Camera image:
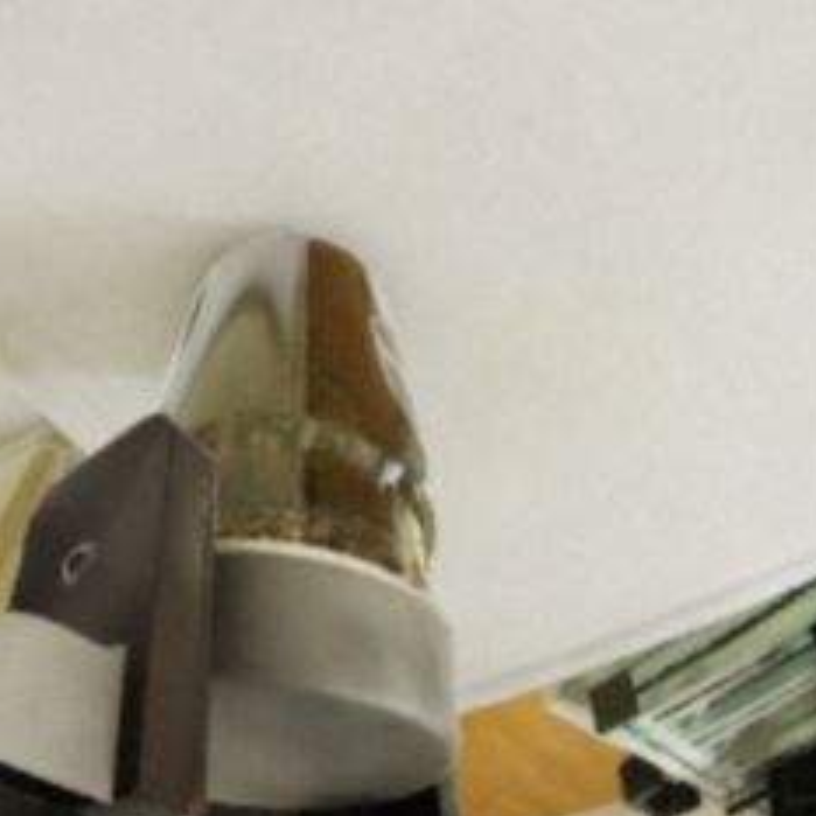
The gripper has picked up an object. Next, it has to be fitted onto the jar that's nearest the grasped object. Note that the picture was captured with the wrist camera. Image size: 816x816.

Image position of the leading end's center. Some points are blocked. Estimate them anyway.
(262, 653)
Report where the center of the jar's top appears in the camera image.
(272, 619)
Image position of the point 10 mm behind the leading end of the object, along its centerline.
(254, 733)
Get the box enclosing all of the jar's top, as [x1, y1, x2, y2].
[117, 499, 431, 703]
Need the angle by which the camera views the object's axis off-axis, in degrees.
64°
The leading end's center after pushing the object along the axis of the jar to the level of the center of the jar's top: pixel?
(265, 615)
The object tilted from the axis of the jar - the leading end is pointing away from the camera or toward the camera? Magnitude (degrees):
toward, 10°
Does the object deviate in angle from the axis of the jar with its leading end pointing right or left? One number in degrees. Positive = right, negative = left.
0
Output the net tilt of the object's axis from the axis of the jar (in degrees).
10°
